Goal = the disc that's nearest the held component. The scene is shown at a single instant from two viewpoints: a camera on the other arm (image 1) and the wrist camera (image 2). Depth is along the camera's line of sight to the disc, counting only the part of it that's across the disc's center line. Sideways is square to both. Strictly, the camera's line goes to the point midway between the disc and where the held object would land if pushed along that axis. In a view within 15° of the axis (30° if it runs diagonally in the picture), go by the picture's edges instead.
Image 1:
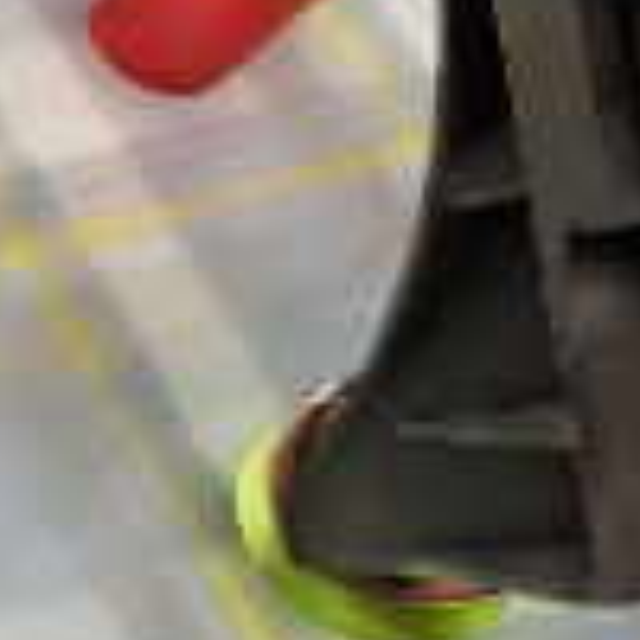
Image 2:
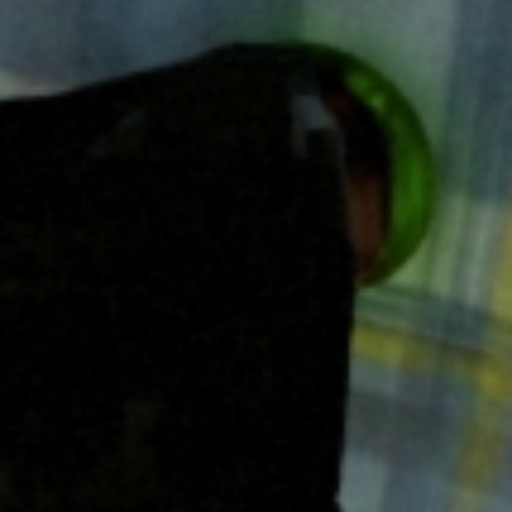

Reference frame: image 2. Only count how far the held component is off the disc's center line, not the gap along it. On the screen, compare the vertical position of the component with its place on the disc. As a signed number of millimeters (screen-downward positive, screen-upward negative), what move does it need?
+1.6 mm

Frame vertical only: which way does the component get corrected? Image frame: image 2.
Toward the bottom

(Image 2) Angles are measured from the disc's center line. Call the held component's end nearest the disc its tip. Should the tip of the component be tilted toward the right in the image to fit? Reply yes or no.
yes

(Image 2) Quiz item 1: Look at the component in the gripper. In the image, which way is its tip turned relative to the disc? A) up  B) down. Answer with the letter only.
A

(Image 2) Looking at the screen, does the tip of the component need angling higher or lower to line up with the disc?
Lower

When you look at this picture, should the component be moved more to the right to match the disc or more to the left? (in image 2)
right

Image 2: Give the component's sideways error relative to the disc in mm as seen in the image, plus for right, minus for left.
-2.6 mm

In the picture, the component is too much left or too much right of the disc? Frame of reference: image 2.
Too much left
